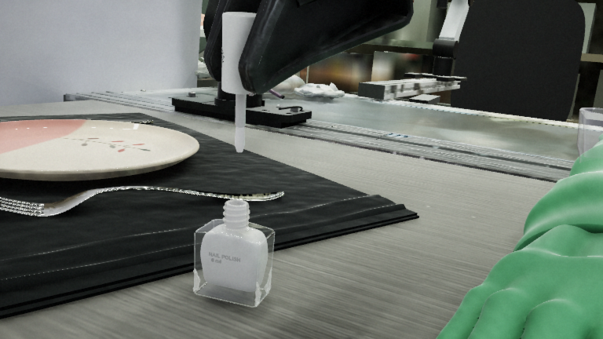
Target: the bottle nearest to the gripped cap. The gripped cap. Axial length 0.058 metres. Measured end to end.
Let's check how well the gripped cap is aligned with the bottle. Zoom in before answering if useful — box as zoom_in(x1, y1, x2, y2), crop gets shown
zoom_in(150, 70, 310, 230)
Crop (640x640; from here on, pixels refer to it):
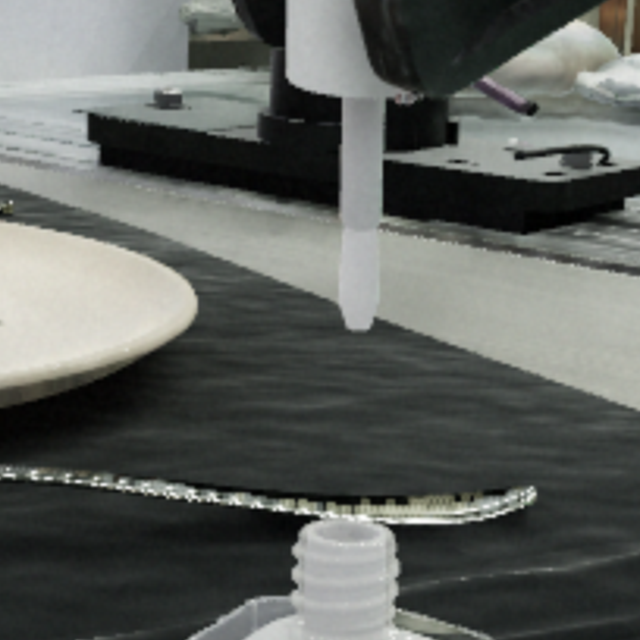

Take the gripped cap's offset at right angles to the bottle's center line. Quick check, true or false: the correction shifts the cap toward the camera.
False

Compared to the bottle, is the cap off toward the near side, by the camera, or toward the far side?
Toward the near side, 2.1 mm.

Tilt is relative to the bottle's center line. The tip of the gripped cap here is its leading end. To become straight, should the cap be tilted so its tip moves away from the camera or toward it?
It should be tilted so its tip moves toward the camera.

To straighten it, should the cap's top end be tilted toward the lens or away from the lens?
Away from the lens, 8 degrees.

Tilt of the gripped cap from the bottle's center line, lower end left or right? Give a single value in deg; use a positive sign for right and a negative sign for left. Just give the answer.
1

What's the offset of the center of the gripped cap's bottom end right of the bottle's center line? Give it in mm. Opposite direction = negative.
0.1
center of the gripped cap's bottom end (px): (358, 327)
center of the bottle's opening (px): (347, 531)
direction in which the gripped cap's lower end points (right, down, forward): [-0.06, 0.93, 0.36]
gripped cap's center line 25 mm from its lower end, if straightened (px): (369, 95)
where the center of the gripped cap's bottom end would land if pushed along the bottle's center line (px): (347, 537)
